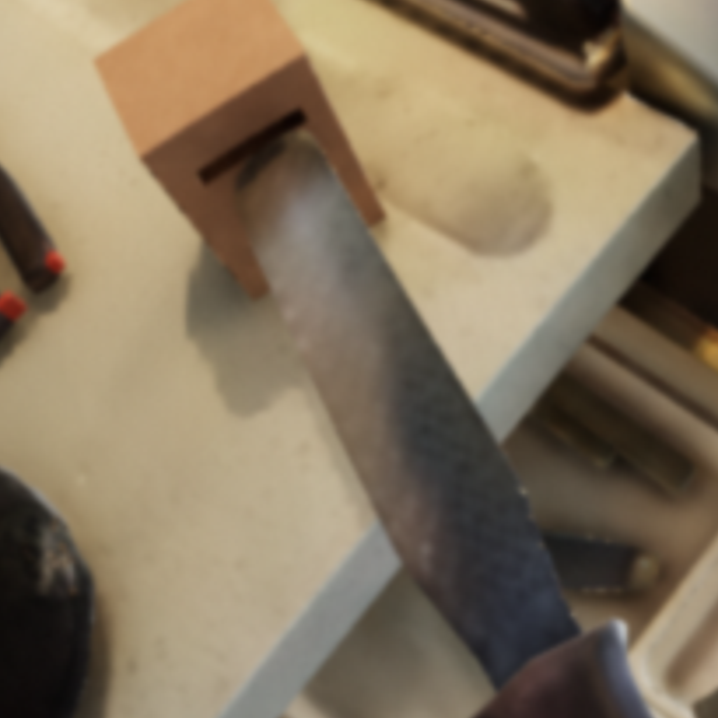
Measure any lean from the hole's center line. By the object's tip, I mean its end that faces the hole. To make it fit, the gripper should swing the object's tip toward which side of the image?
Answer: Left
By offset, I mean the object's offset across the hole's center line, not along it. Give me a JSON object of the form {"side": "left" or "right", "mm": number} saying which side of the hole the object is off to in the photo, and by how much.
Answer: {"side": "right", "mm": 1.8}
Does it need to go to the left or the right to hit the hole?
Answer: left
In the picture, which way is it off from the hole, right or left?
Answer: right
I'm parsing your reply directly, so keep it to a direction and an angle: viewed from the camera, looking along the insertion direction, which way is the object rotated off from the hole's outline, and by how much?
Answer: counterclockwise 13°
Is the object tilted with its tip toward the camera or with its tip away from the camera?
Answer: It's tilted 10° with its tip away from the camera.
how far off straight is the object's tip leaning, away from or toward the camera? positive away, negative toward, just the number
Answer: +10°
